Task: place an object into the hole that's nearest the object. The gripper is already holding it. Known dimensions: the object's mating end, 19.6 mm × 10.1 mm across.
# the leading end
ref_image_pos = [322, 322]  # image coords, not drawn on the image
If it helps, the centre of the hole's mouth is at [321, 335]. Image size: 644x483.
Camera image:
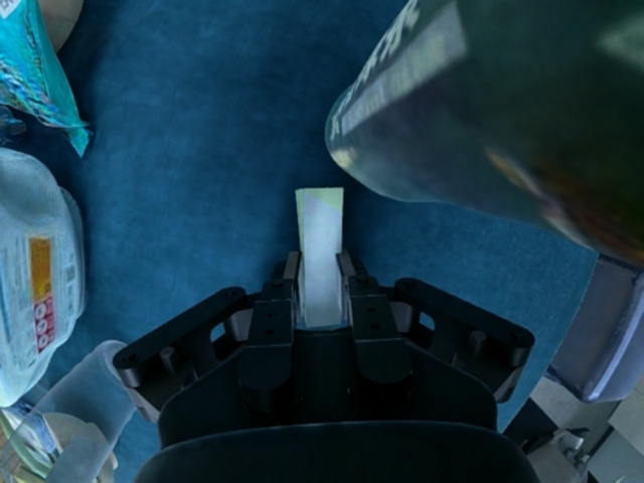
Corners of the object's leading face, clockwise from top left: [304, 320], [337, 317], [340, 325], [306, 328]
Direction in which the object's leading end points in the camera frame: [0.01, 0.98, 0.20]
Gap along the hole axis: 4.0 mm
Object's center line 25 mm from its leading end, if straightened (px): [322, 281]
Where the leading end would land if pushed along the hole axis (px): [322, 328]
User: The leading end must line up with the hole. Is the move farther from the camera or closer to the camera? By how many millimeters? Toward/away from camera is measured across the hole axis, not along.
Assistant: 7.4 mm closer
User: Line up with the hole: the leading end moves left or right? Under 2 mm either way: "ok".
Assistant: ok
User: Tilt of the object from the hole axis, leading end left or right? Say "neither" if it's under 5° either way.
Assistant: neither
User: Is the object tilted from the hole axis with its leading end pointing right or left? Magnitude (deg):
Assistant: 1° right
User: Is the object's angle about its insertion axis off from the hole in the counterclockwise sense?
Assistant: Yes.
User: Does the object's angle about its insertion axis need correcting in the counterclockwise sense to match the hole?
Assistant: No.
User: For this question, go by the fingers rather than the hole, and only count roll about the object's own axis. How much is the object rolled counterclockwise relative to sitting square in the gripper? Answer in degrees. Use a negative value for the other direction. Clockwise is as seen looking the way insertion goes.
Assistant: 7
